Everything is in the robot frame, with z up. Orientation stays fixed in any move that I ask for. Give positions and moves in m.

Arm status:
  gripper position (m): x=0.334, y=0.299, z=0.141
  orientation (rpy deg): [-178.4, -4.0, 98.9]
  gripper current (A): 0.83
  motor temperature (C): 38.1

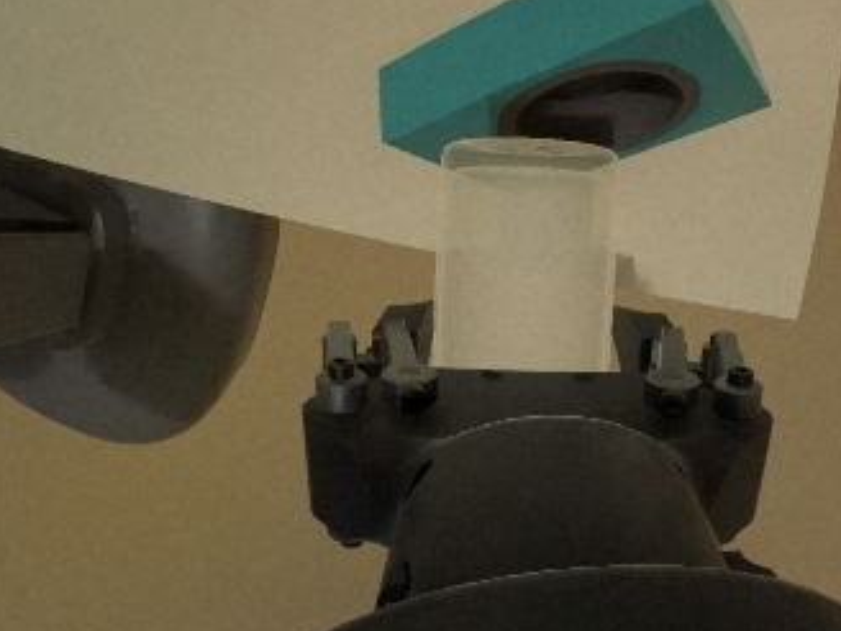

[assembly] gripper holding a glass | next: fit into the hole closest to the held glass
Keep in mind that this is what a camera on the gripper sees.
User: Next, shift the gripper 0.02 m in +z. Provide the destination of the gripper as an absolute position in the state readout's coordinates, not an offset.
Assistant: x=0.334, y=0.299, z=0.161
